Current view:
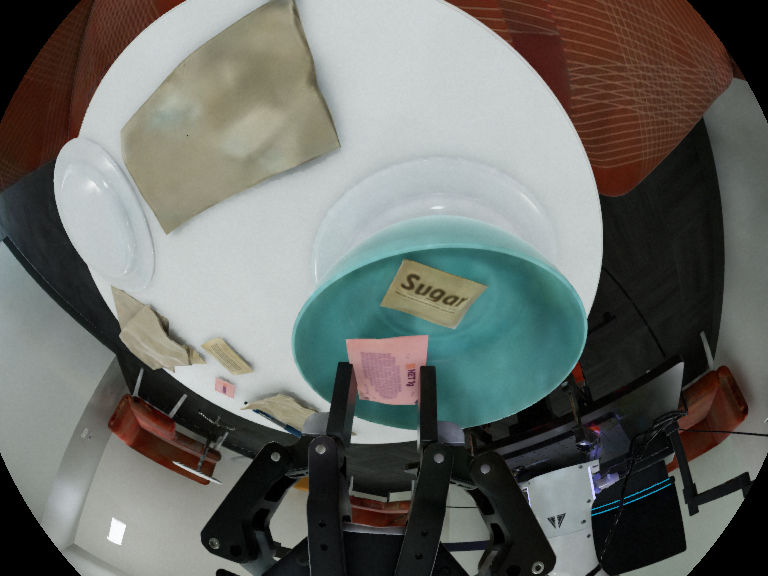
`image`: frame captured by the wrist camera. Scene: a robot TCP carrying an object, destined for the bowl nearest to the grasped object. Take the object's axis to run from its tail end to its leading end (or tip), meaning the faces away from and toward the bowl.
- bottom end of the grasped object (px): x=392, y=369
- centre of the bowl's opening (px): x=441, y=375
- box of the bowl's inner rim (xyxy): [295, 248, 583, 429]
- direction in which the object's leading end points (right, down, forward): [0.07, -0.66, 0.75]
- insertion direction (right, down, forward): [0.07, -0.65, 0.76]
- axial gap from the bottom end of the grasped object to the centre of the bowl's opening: 9.9 mm
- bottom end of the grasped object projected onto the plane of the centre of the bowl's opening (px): x=393, y=353
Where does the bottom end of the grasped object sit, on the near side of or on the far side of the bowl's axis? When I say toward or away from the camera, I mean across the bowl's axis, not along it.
near side
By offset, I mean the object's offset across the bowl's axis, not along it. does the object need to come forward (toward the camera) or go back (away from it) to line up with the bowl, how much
back, 22.2 mm
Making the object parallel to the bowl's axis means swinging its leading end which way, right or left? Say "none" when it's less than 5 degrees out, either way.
none
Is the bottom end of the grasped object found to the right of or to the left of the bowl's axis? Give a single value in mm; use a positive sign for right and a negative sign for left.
-25.6
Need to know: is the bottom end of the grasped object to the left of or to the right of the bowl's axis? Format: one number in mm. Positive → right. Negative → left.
-25.6
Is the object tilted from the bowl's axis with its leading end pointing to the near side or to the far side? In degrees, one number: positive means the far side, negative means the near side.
-1
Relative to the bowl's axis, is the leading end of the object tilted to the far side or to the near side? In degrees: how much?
near side, 1 degree
